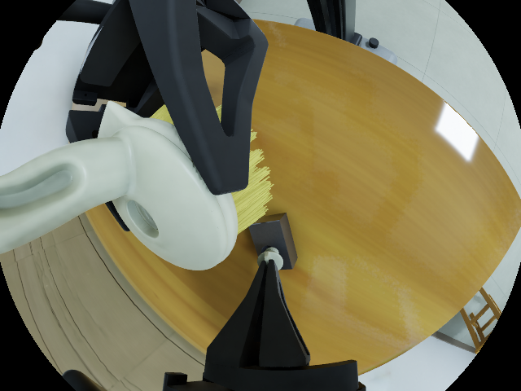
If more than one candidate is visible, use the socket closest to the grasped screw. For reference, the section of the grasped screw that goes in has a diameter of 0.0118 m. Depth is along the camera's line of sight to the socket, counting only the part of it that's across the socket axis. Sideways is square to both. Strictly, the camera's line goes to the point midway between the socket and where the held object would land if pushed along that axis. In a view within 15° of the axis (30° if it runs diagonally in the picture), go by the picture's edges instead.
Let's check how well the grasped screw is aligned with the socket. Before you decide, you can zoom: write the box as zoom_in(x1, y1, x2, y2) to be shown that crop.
zoom_in(220, 210, 320, 310)
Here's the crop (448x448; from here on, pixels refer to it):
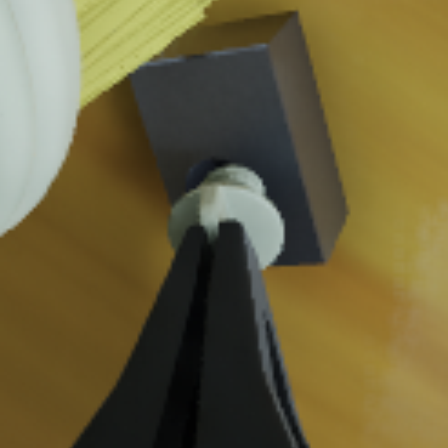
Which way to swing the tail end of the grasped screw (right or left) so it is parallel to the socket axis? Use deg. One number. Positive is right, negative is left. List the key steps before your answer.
Leading end at (234, 187)
10 mm back along its center line: (229, 217)
If it were straight, that would be at (215, 214)
The difference has a component of 13.0 px right
At about 5.57 px/mm, that's 13.0 / 5.57 = 2.3 mm
Its tail end leans asin(2.3 / 10) = 13° that way, so its leading end points left
So: -13
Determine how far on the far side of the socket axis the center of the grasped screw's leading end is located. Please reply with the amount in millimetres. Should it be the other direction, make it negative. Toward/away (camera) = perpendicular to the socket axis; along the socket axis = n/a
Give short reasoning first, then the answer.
Leading end at (234, 187), socket at (221, 192)
Gap along the axis ≈ 1.6 mm
Pushed straight in, it lands at (236, 183)
Its miss has a component of 16.3 px towards the camera
Scale that way ≈ 4.18 px/mm
Offset = 16.3 / 4.18 = 3.9 mm
So: -3.9
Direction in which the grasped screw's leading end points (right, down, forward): [0.14, -0.26, 0.96]
